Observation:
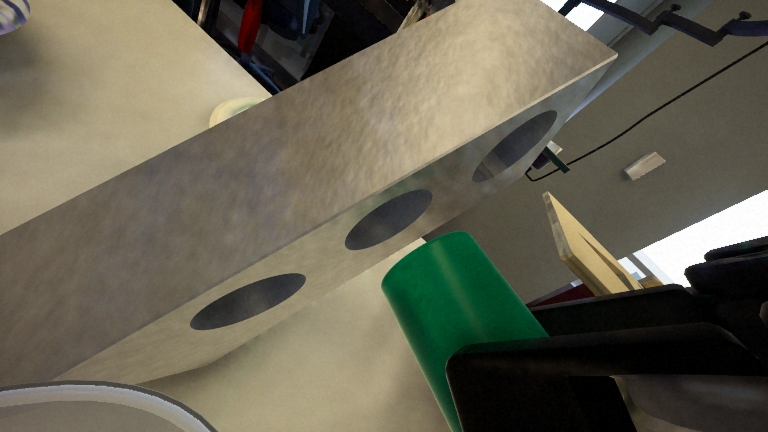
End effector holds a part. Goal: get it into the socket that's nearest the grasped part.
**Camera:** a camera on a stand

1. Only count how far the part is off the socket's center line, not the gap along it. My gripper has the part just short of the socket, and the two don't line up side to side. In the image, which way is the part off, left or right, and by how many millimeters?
Right, 2.6 mm
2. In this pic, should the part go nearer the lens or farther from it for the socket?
Farther
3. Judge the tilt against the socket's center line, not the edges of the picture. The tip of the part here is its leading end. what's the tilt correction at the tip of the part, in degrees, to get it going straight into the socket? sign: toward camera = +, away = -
+8°
